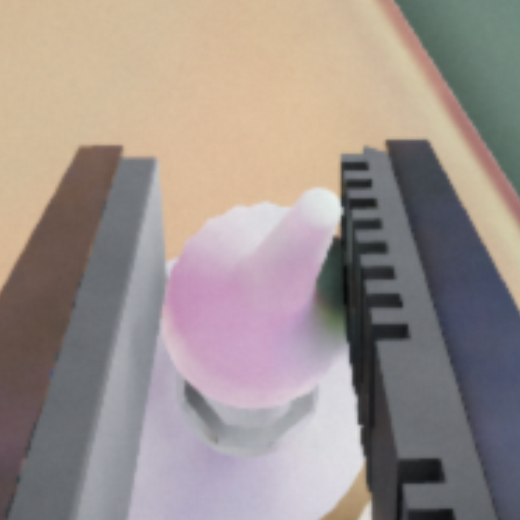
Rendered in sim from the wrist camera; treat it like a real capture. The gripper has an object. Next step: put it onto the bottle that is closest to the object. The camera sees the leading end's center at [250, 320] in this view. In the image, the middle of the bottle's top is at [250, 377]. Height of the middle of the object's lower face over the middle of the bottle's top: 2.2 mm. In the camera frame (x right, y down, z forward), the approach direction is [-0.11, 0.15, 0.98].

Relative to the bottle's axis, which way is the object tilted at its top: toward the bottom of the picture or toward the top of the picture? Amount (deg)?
0°

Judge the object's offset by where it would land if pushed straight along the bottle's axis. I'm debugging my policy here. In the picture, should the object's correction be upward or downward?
Downward

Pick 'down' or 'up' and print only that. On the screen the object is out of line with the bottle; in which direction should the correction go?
down
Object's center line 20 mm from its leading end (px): [280, 265]
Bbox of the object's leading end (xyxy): [160, 231, 340, 410]
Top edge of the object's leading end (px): [251, 231]
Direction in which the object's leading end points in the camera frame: [-0.14, 0.16, 0.98]
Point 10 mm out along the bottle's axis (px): [260, 359]
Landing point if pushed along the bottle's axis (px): [248, 324]
